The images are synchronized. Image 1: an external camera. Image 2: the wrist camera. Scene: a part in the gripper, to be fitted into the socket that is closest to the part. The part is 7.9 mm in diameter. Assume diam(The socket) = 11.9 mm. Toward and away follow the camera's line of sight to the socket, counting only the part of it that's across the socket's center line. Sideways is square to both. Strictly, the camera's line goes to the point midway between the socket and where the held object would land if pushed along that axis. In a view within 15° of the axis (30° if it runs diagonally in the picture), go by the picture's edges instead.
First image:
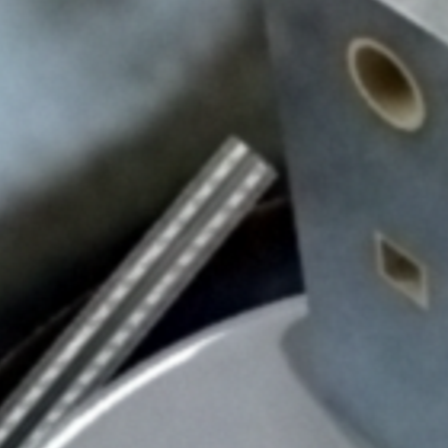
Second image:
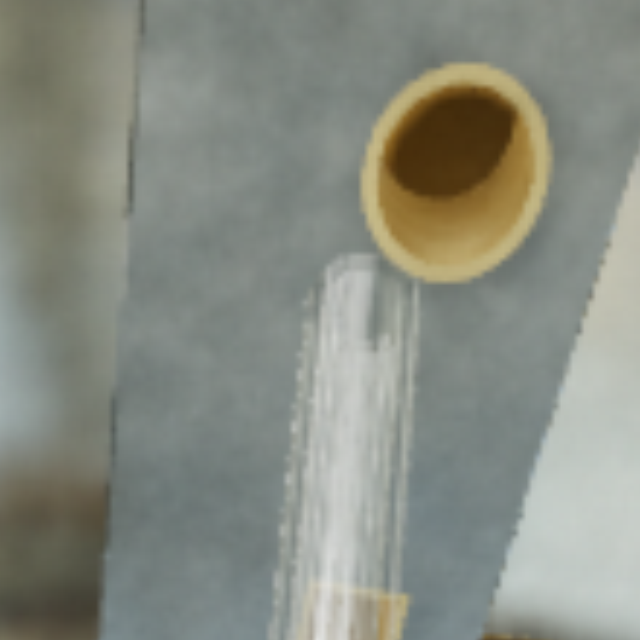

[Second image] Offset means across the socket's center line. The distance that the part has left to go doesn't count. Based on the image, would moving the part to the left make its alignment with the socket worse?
Yes
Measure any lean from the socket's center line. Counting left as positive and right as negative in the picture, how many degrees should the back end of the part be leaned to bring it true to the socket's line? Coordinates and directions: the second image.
-7°
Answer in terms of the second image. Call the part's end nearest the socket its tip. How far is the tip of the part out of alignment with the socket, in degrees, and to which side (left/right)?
7 degrees, right
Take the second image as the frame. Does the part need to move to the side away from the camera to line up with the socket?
No
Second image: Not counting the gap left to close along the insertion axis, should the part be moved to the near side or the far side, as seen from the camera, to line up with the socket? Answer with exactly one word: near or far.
near
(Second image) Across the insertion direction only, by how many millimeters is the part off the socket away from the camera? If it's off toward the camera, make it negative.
+1.4 mm
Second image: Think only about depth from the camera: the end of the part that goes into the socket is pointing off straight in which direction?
Toward the camera
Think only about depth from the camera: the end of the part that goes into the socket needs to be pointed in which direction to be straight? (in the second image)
Away from the camera
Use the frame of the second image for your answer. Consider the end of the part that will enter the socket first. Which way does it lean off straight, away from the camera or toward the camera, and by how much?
Toward the camera, 21°
